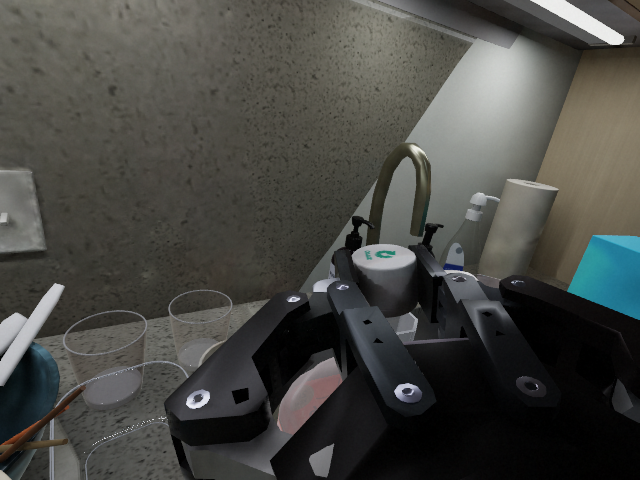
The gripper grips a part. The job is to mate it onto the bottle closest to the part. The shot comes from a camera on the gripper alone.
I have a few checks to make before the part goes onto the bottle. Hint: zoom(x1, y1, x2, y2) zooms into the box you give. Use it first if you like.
zoom(310, 230, 440, 360)
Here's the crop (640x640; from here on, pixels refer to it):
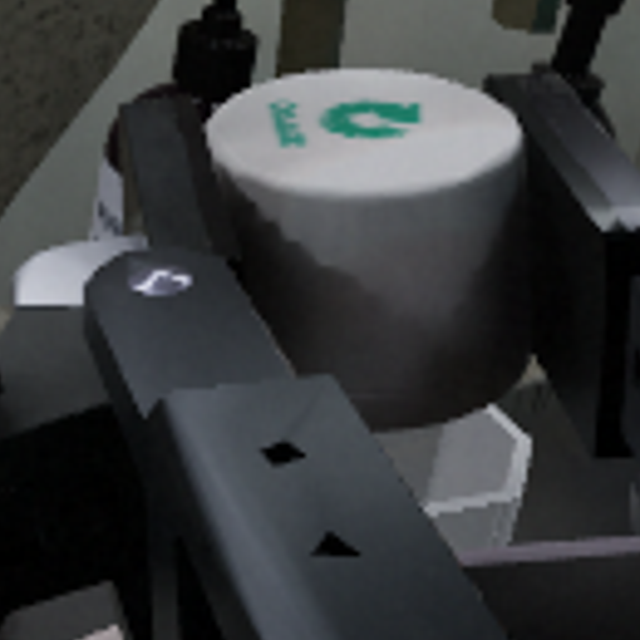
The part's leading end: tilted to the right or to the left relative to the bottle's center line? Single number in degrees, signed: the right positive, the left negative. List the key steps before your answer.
Leading end at (360, 339)
20 mm back along its center line: (362, 156)
If it were straight, that would be at (402, 158)
The difference has a component of 39.5 px to the left
At about 10.79 px/mm, that's 39.5 / 10.79 = 3.7 mm
Its top leans asin(3.7 / 20) = 11° that way, so its leading end points to the right
Final answer: +11
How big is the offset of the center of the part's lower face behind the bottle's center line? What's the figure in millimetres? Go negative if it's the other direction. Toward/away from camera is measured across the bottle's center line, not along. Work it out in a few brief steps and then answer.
Leading end at (360, 339), bottle at (397, 427)
Gap along the axis ≈ 6.7 mm
Pushed straight on, it lands at (347, 397)
Its miss has a component of 16.3 px away from the viewer
Scale that way ≈ 5.28 px/mm
Offset = 16.3 / 5.28 = 3.1 mm
Final answer: +3.1
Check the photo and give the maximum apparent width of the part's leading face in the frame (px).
337
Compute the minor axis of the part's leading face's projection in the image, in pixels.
172
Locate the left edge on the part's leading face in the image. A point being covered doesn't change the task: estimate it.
(198, 322)
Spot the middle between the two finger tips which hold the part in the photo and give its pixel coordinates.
(336, 176)
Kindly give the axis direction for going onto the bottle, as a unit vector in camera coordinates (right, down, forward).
[-0.13, 0.92, 0.36]
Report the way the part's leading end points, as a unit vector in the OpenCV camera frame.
[0.06, 0.93, 0.36]
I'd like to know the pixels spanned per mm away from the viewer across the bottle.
5.4
